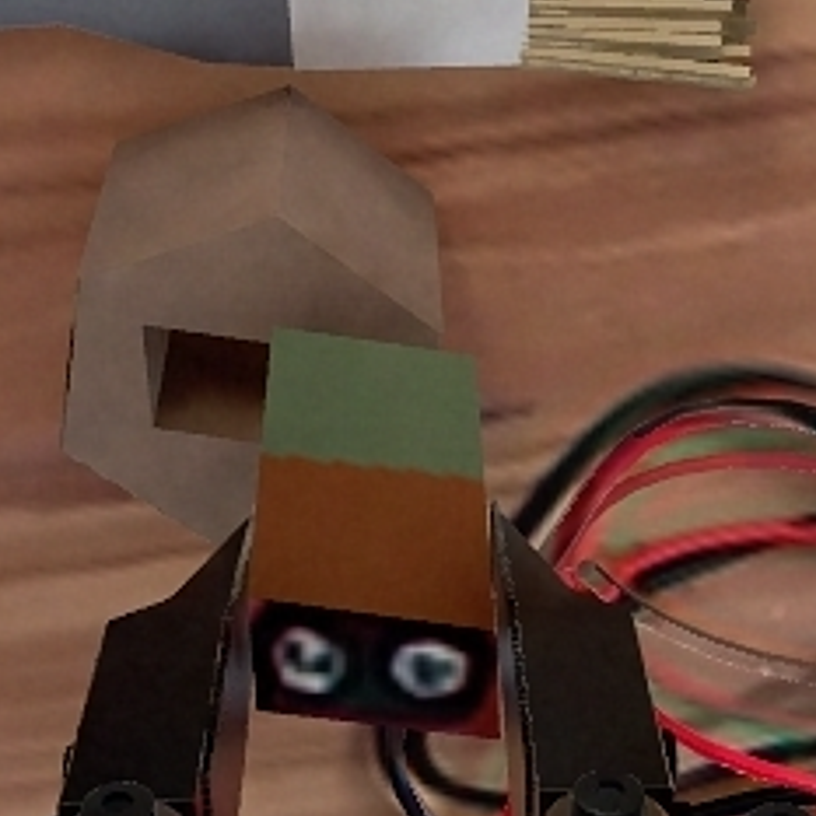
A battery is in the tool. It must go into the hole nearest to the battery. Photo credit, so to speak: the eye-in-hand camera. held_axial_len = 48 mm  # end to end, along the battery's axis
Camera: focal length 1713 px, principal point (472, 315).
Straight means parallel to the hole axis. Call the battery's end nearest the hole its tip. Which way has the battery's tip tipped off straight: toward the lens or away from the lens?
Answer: Toward the lens, by 3.5°.
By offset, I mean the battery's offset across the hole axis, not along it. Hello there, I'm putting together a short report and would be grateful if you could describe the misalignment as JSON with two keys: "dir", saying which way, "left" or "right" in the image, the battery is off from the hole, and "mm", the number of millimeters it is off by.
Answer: {"dir": "right", "mm": 17.1}
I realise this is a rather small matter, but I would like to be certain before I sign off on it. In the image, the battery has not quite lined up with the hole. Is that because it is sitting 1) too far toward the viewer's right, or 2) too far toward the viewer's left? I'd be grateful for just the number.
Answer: 1
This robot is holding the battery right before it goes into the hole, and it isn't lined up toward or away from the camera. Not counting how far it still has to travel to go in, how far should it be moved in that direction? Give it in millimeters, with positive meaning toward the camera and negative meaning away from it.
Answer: -9.3 mm
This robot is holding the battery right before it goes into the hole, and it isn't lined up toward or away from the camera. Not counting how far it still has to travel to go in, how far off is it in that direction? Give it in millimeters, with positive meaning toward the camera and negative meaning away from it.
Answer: +9.3 mm
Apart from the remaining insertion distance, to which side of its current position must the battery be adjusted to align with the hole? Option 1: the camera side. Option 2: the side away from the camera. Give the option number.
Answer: 2
